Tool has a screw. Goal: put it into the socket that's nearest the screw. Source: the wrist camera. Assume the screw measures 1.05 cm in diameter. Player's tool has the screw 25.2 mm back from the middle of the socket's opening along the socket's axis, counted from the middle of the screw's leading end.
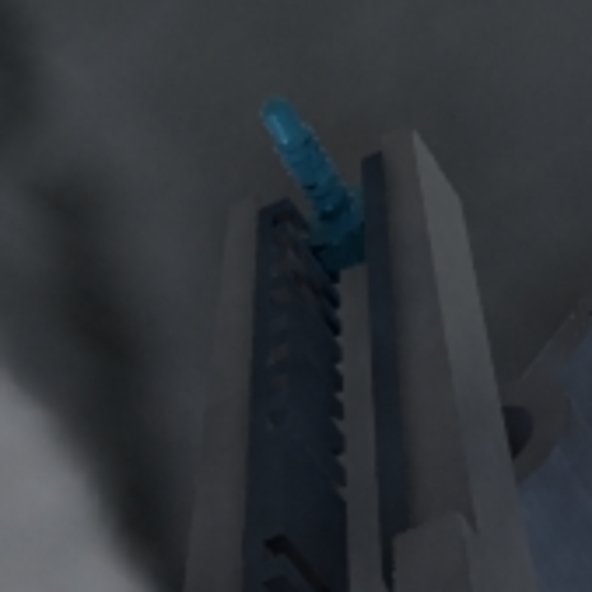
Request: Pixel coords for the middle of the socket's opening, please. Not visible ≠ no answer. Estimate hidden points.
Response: (489, 443)
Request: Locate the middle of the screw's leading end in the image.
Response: (361, 248)
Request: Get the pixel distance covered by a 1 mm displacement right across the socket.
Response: 9.2
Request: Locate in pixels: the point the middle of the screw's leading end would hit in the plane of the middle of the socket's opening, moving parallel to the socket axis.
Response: (472, 423)
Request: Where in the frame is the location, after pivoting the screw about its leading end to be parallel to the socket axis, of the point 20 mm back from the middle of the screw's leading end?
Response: (268, 102)
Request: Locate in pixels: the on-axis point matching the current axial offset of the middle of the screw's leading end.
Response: (375, 263)
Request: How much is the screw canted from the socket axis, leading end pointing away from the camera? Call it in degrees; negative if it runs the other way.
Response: 1
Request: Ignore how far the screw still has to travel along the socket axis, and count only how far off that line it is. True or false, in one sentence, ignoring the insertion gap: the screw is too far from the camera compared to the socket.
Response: True, it is too far from the camera.
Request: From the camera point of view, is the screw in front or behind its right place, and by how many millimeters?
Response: Behind, 5.4 mm
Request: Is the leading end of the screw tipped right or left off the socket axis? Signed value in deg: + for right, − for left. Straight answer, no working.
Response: 0
